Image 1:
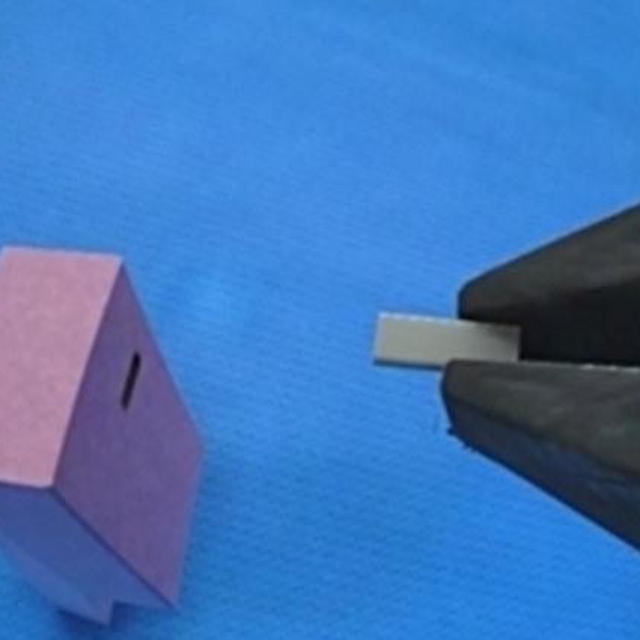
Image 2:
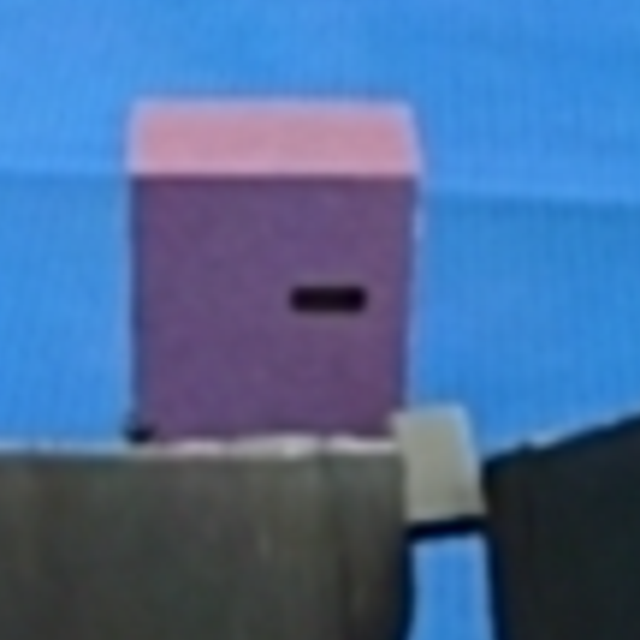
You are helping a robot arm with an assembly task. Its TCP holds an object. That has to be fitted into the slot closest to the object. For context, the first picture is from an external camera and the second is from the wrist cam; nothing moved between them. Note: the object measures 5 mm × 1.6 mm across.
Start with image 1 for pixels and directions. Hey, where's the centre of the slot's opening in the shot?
[131, 380]
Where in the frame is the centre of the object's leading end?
[376, 339]
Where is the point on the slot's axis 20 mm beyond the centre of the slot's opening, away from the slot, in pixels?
[329, 403]
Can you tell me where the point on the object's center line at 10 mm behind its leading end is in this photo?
[484, 349]
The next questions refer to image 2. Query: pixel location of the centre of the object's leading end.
[425, 420]
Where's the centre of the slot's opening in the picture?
[328, 299]
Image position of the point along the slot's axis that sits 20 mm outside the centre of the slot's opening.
[341, 438]
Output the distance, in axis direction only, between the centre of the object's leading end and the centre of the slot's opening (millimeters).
24 mm
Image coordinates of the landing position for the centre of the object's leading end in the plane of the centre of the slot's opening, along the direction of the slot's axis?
[397, 256]
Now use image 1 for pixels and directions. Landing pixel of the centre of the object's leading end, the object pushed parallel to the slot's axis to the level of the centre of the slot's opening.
[135, 313]
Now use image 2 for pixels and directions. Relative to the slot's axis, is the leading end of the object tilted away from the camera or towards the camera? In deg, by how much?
Away, 1.2°
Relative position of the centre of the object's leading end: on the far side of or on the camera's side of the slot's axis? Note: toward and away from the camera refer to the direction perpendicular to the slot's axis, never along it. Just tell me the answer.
Camera's side
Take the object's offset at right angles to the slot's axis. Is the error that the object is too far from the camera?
No
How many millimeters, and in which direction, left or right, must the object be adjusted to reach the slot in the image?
6 mm, left
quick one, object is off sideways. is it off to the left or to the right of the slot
to the right
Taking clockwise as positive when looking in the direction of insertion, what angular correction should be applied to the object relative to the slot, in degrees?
7.7°
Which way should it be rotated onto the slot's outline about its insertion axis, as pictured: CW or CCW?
CW
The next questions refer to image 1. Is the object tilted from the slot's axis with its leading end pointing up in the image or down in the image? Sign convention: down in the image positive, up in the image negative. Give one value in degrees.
+1.0
